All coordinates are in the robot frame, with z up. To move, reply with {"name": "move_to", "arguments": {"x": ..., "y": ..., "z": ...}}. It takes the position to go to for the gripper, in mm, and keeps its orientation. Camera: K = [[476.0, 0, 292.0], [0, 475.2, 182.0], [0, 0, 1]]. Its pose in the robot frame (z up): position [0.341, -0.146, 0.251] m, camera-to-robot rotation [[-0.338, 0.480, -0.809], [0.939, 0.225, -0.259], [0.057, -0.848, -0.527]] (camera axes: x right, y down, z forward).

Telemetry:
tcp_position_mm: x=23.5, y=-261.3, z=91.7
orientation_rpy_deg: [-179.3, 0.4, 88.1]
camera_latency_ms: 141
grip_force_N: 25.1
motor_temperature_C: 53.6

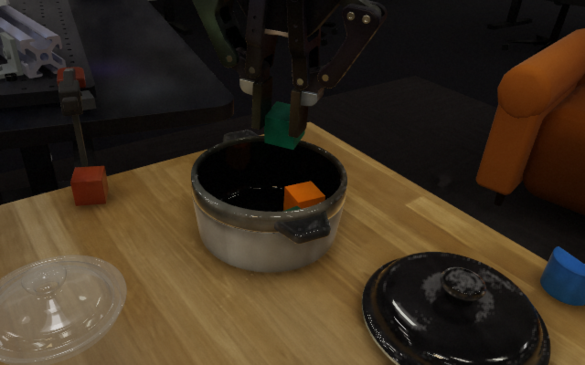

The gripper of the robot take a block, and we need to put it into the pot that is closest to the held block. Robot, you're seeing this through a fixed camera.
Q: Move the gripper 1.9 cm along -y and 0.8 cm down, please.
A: {"name": "move_to", "arguments": {"x": 23.5, "y": -280.3, "z": 83.7}}
